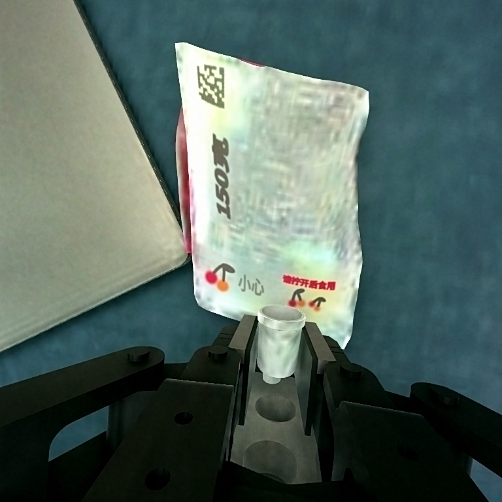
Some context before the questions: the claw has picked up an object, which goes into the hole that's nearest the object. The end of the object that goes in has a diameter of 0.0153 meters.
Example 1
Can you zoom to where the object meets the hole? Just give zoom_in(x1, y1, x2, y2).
zoom_in(100, 240, 360, 500)
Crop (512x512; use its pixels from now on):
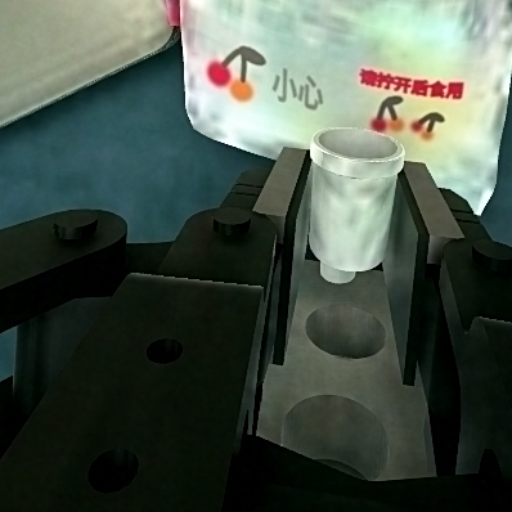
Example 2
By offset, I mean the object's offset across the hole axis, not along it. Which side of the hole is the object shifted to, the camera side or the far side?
The far side, 8.9 mm.
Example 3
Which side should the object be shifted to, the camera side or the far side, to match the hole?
The camera side, 8.9 mm.
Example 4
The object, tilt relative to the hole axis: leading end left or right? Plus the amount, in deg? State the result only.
1° left
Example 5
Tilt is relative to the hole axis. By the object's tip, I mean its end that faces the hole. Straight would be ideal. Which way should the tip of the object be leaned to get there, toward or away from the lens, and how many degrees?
Toward the lens, 5°
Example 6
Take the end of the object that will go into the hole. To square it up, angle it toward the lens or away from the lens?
Toward the lens
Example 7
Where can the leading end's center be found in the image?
(346, 252)
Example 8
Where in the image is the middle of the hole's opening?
(334, 437)
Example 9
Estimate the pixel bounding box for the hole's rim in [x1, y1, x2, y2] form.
[281, 394, 389, 489]
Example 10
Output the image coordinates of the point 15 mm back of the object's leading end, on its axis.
(354, 177)
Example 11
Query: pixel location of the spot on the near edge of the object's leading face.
(344, 275)
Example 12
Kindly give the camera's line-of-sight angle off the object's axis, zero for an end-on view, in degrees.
59
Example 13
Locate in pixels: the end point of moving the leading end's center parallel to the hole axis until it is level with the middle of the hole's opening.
(335, 397)
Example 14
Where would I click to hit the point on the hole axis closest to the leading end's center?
(347, 277)
